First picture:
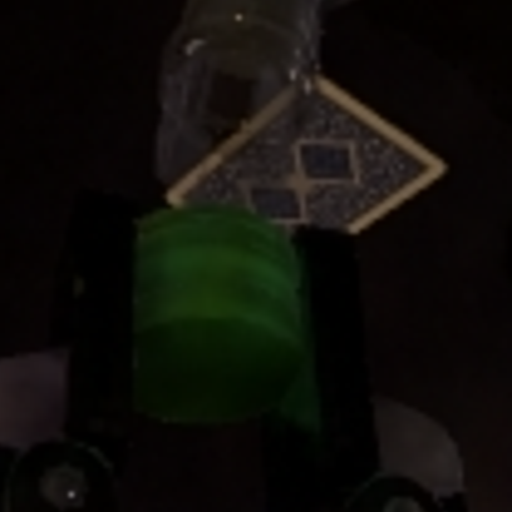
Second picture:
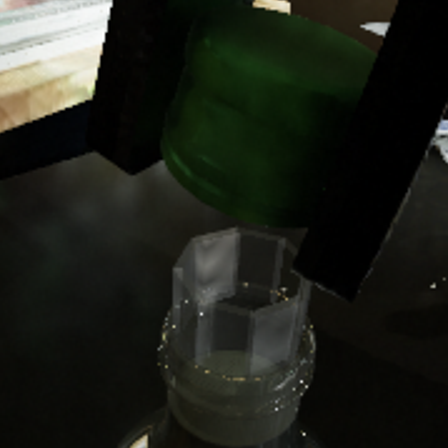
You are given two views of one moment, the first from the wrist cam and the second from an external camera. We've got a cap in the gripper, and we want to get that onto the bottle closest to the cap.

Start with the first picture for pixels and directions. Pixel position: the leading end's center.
[201, 264]
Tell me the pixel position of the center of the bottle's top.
[221, 168]
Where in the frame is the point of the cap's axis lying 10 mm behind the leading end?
[204, 326]
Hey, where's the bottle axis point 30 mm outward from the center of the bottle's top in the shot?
[183, 342]
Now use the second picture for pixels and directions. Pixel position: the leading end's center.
[256, 166]
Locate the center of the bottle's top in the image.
[245, 268]
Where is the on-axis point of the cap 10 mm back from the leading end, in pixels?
[280, 99]
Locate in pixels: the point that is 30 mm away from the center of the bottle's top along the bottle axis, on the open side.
[265, 73]
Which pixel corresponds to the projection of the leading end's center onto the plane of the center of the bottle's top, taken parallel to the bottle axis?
[246, 269]
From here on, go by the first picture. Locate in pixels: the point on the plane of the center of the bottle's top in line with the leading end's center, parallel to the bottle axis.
[222, 169]
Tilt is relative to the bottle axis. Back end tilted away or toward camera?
toward
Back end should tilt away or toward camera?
away
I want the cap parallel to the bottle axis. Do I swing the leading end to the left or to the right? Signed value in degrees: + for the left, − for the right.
-12
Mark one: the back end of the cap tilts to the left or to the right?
right
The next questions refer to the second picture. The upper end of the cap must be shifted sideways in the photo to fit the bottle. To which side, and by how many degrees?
Left, 12°
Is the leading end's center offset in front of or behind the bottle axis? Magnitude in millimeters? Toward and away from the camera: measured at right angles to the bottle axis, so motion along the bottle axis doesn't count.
0.2 mm in front
